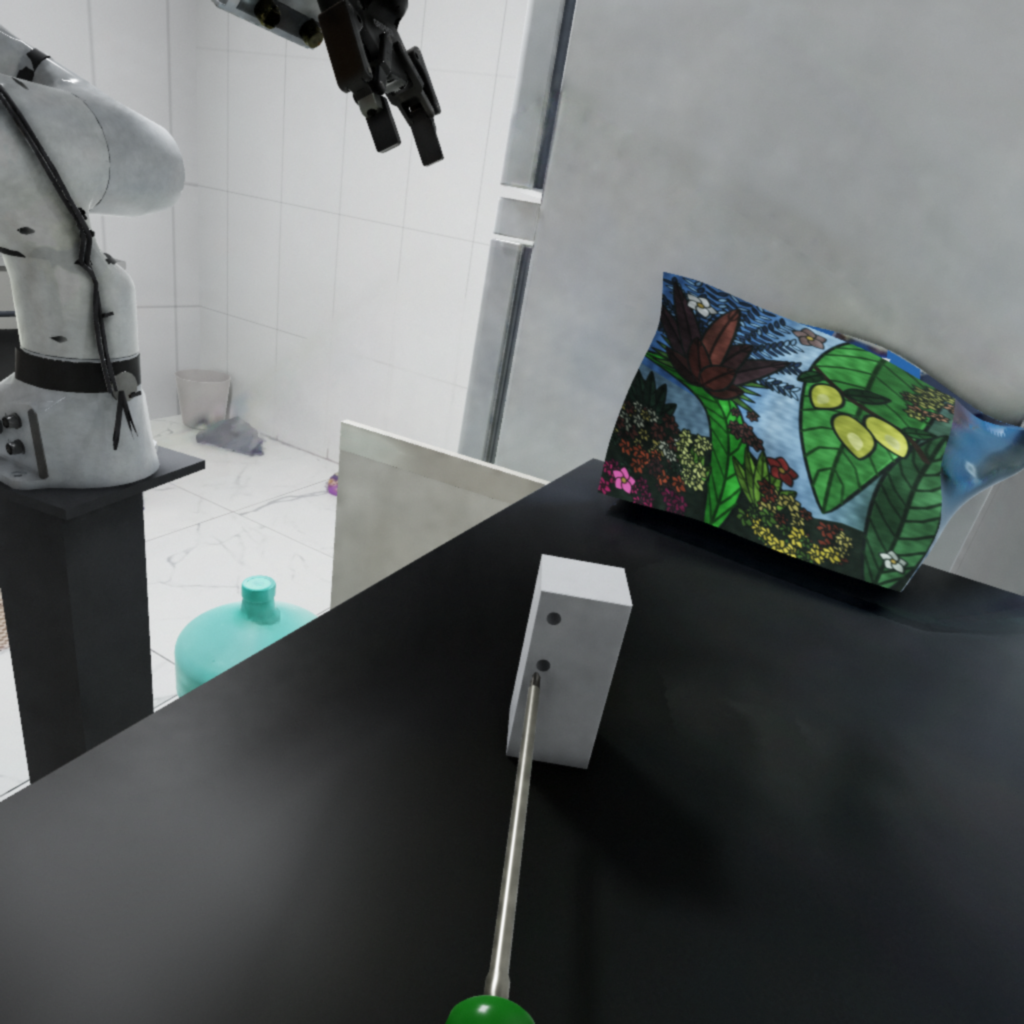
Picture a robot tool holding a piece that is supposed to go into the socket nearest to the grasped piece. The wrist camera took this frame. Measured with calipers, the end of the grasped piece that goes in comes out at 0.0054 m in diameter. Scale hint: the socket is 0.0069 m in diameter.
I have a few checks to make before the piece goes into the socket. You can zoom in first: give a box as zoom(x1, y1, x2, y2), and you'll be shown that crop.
zoom(480, 630, 580, 730)
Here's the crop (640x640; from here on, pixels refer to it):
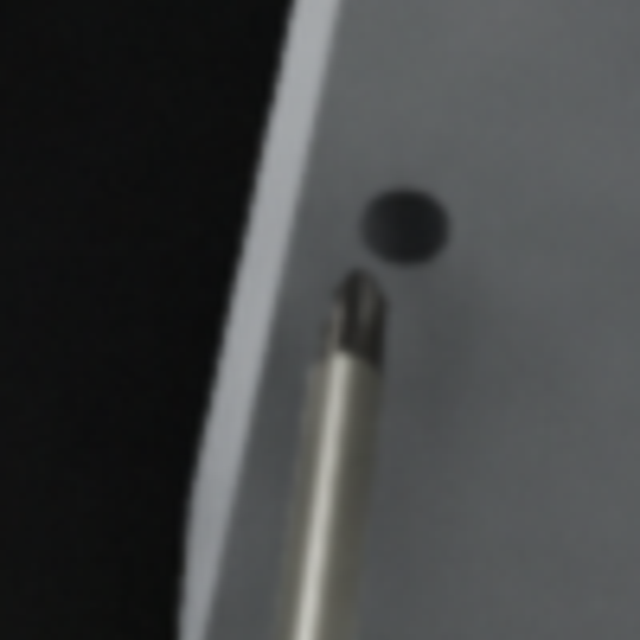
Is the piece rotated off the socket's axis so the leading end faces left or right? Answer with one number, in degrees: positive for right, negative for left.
4
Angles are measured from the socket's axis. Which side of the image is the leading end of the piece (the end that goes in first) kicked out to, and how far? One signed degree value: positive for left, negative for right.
-4°
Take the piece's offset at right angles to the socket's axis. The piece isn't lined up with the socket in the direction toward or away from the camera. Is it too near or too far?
Too near
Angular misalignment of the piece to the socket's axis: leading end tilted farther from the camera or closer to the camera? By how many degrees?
0°
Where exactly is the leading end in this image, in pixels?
[360, 274]
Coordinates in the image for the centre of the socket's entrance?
[404, 227]
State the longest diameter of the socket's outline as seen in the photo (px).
92 px
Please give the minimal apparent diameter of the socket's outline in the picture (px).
76 px
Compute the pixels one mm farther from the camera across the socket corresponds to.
11.1
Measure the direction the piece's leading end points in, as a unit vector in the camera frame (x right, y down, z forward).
[0.11, -0.38, 0.92]
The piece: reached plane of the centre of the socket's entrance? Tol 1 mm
No
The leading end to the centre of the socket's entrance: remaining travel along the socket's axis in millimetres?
8.4 mm
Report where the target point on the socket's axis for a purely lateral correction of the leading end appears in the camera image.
[404, 295]
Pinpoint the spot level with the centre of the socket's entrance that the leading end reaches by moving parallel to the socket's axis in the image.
[361, 206]
